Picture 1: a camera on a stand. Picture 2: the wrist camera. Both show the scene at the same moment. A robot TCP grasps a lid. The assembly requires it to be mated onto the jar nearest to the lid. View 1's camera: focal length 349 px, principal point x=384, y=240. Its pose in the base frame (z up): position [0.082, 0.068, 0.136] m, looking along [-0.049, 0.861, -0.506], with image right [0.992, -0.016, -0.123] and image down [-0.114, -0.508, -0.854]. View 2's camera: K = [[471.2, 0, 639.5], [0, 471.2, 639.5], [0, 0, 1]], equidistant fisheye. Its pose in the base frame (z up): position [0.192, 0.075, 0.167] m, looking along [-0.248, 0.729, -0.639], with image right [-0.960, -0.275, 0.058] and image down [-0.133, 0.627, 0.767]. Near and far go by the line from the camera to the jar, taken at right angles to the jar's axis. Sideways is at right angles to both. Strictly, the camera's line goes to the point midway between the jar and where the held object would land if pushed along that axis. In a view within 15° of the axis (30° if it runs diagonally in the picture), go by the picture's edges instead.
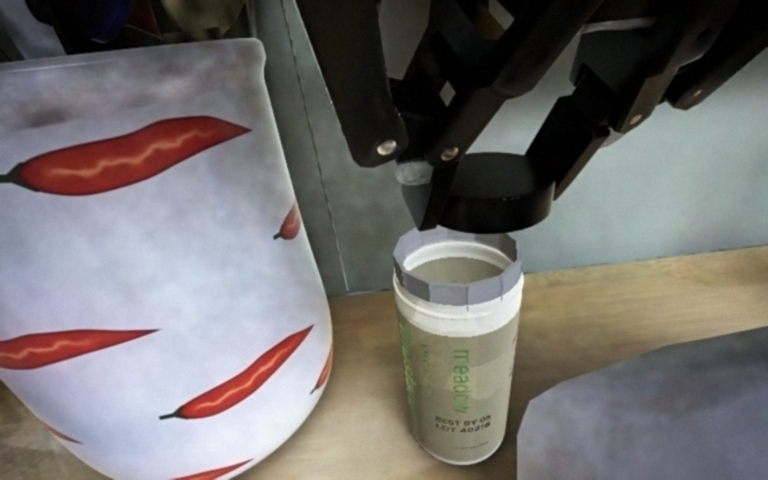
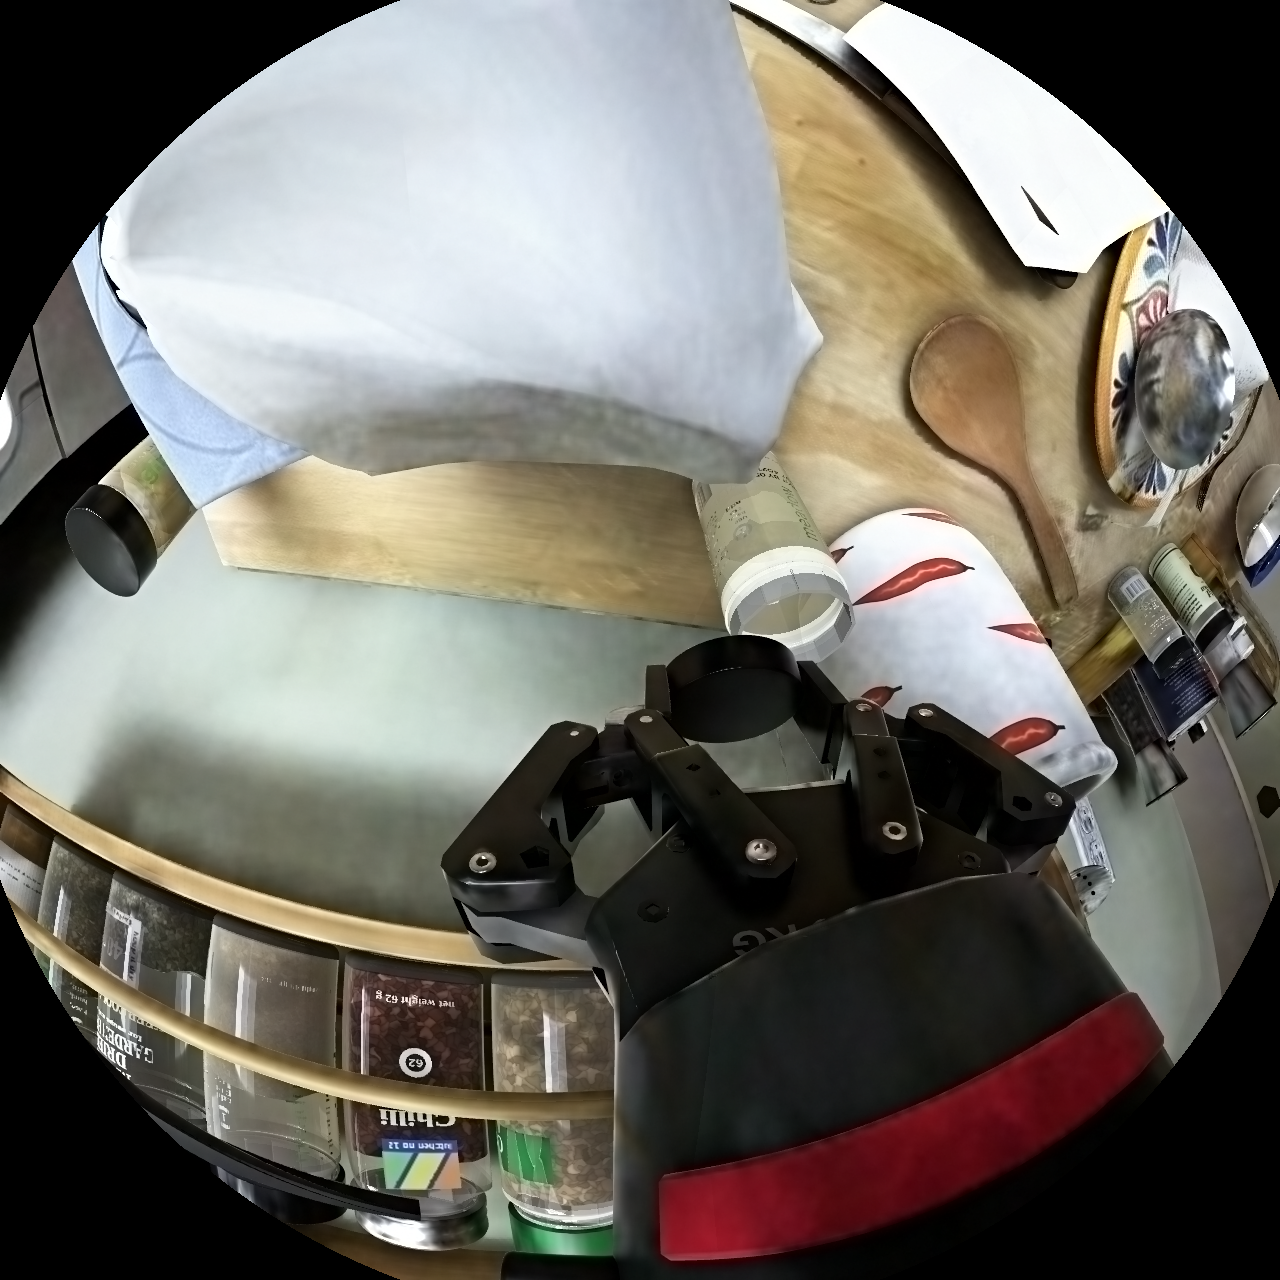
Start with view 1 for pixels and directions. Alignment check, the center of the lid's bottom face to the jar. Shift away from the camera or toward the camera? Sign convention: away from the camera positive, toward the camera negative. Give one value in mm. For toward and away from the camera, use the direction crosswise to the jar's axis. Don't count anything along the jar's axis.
-27
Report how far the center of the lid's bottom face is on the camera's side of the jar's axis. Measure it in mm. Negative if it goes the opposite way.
-27
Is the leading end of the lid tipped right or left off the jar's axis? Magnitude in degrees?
Left, 1°
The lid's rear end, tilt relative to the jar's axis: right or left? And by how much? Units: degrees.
Right, 1°
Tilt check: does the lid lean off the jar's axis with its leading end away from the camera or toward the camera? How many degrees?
0°
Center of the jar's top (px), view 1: x=455, y=247
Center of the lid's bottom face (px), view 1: x=483, y=202
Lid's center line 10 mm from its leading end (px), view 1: x=484, y=179
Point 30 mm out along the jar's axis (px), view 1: x=453, y=165
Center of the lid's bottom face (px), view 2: x=729, y=679
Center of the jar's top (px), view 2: x=796, y=634
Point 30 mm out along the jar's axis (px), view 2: x=820, y=708
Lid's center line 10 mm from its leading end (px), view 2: x=733, y=702
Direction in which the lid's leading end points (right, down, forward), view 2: [-0.04, -0.76, 0.65]
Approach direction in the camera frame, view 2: [-0.06, -0.77, 0.64]
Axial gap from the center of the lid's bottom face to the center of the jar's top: 4 mm
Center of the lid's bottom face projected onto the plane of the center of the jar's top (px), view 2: x=727, y=670
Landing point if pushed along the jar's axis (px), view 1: x=483, y=211
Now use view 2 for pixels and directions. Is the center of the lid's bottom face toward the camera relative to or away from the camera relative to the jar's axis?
Away
